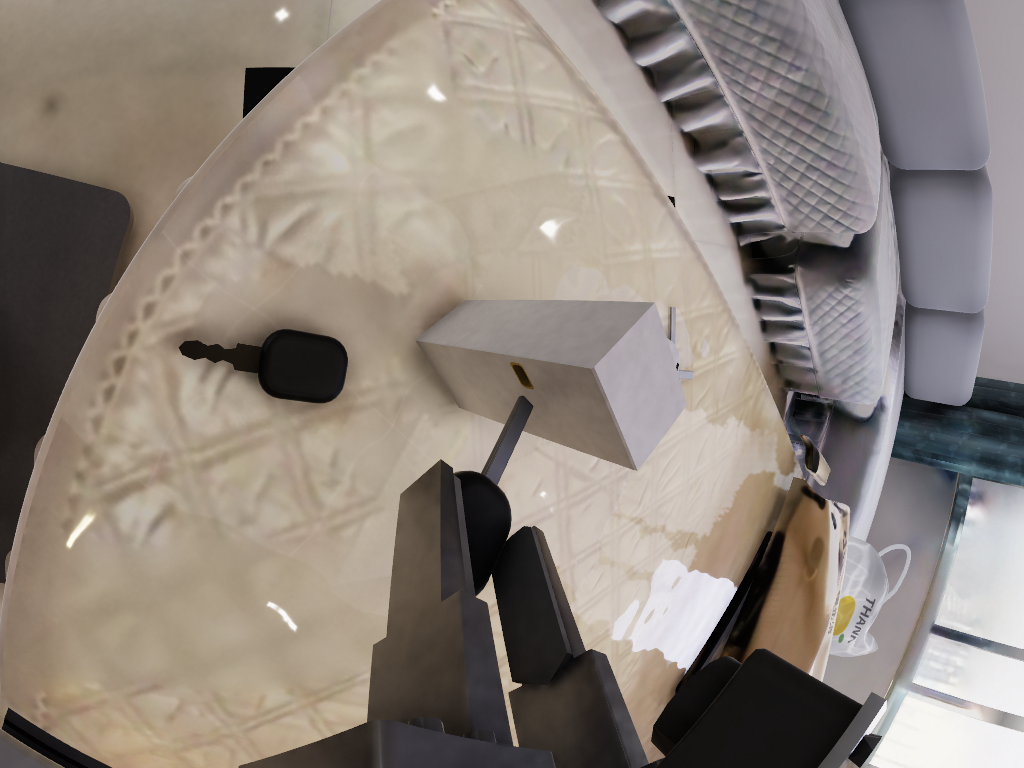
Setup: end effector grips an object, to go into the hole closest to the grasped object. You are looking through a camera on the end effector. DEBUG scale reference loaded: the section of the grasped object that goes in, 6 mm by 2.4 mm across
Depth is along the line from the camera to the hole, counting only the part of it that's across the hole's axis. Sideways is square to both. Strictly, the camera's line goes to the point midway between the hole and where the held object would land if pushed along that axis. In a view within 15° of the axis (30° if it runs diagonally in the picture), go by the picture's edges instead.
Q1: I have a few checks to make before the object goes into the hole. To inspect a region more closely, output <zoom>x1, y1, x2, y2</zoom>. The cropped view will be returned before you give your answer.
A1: <zoom>430, 350, 570, 490</zoom>
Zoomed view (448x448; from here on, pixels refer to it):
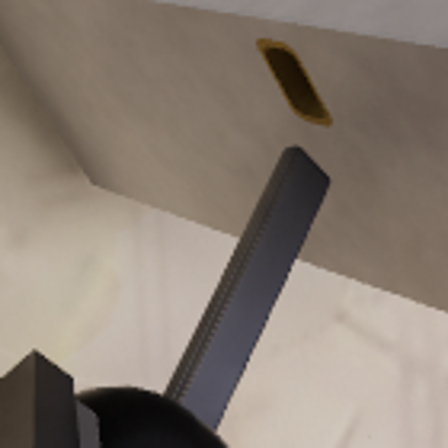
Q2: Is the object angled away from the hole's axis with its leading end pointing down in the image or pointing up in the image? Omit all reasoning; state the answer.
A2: up
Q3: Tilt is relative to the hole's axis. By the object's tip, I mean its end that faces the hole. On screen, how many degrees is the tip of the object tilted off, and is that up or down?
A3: 17°, up
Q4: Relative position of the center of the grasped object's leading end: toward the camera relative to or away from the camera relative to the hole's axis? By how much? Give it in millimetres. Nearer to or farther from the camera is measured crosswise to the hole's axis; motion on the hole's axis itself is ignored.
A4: 1.1 mm toward
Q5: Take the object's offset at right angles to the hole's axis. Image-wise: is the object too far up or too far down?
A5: Too far down
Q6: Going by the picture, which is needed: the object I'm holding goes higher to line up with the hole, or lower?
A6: higher
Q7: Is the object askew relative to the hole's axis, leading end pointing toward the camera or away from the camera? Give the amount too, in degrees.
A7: 12° away
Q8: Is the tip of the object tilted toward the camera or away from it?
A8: away
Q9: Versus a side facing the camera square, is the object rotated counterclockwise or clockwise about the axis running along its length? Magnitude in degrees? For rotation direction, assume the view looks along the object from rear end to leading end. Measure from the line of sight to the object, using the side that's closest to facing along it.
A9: 35° clockwise
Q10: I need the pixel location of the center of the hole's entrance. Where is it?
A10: (294, 82)
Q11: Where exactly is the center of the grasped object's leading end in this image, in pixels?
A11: (309, 162)
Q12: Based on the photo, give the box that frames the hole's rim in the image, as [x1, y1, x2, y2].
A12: [263, 46, 325, 118]
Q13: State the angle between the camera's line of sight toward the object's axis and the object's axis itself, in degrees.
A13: 57
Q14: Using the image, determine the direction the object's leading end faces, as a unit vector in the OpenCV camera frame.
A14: [0.38, -0.74, 0.56]
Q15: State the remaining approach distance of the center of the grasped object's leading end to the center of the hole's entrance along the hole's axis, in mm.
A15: 5.3 mm
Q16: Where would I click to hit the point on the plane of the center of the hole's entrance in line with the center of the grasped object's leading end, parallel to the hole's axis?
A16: (344, 128)
